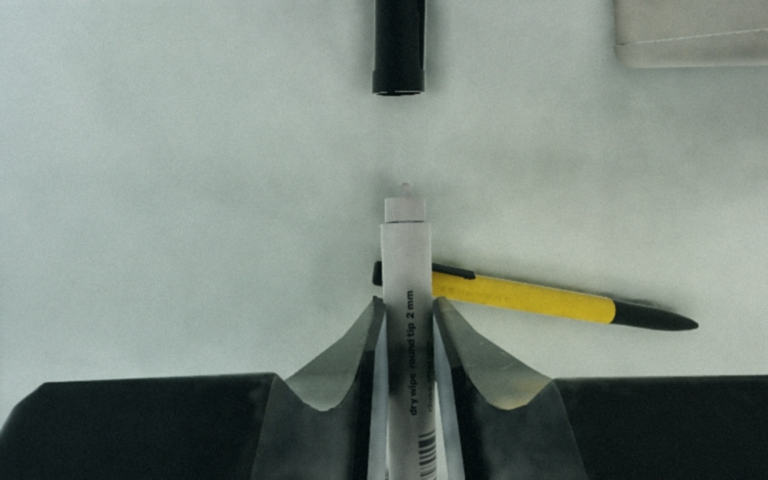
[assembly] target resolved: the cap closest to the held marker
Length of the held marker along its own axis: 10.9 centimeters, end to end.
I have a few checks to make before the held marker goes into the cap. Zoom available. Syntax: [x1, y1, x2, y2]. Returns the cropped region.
[210, 20, 560, 370]
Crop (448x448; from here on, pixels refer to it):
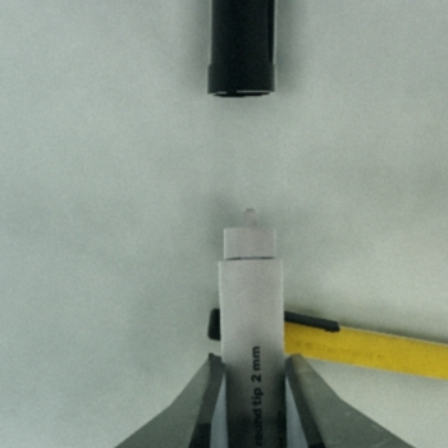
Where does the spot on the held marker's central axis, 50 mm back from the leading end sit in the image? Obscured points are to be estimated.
(256, 410)
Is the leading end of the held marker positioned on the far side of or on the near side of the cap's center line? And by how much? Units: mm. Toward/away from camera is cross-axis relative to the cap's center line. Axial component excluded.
Hard to tell from this view: somewhere between 14 mm to the near side and 2 mm to the far side. I'd look again from closer, or from another side.
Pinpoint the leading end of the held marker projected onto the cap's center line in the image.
(243, 207)
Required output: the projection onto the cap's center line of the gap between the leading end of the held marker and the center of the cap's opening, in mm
27 mm
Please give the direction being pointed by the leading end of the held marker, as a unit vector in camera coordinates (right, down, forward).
[-0.03, -1.00, 0.01]
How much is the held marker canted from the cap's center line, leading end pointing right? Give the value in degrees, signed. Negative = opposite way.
-1
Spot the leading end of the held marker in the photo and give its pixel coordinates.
(249, 207)
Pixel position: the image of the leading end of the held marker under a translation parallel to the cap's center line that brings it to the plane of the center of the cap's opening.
(247, 93)
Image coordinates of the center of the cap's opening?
(241, 94)
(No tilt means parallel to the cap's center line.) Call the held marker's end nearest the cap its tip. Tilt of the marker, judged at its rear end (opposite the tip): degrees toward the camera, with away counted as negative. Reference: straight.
14°
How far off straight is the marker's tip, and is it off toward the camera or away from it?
14°, away from the camera
